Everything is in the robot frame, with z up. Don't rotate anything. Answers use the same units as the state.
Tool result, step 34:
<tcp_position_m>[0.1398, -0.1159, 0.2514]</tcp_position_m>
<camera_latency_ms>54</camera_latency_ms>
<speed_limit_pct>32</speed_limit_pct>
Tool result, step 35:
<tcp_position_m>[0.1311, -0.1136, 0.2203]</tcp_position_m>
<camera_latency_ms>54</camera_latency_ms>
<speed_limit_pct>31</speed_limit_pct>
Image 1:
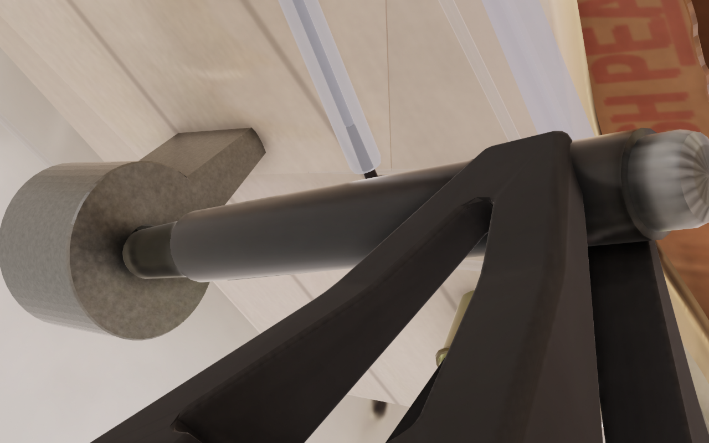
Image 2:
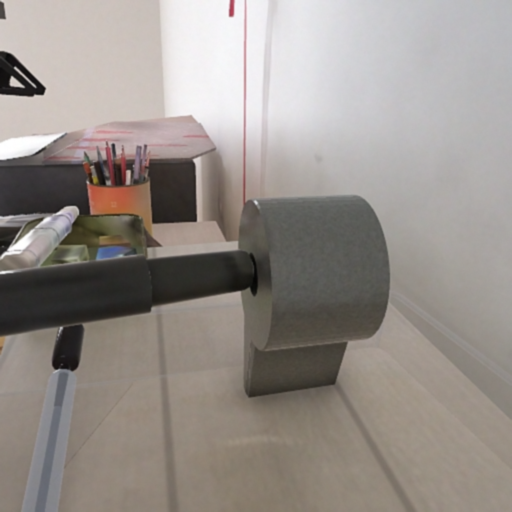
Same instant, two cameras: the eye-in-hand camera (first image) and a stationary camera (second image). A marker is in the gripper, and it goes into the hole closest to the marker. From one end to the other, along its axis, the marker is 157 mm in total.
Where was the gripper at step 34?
[0.1398, -0.1159, 0.2514]

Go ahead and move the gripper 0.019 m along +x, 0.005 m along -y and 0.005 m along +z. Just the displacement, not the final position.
[0.0190, -0.0050, 0.0050]
